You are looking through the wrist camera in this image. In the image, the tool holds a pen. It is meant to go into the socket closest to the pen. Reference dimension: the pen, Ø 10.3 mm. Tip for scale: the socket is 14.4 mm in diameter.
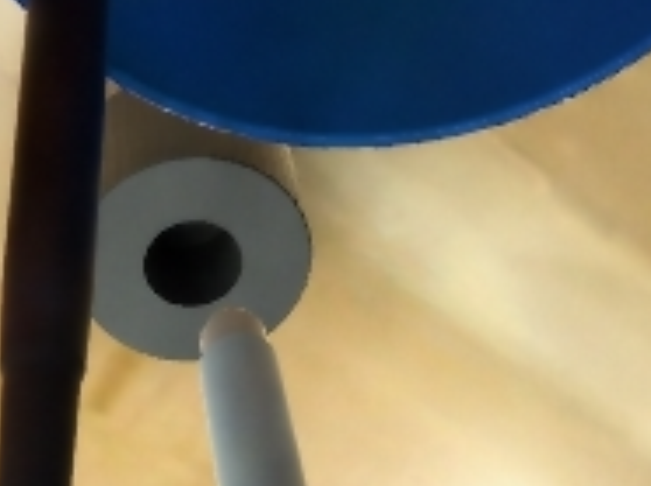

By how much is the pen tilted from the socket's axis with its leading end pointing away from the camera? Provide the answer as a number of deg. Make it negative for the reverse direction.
0
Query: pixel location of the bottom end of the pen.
[226, 306]
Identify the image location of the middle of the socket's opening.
[192, 264]
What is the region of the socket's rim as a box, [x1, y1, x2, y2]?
[143, 220, 242, 306]
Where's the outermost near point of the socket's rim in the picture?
[186, 221]
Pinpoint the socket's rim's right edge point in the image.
[242, 257]
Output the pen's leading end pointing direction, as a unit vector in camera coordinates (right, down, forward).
[-0.03, -0.61, 0.79]
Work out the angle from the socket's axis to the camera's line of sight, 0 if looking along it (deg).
31°
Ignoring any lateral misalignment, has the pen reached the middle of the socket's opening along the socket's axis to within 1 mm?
no
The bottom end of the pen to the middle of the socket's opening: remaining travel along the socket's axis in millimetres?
15.7 mm
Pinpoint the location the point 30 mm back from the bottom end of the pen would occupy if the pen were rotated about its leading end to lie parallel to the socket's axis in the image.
[247, 437]
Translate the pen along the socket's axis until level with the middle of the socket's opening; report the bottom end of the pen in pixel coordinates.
[217, 247]
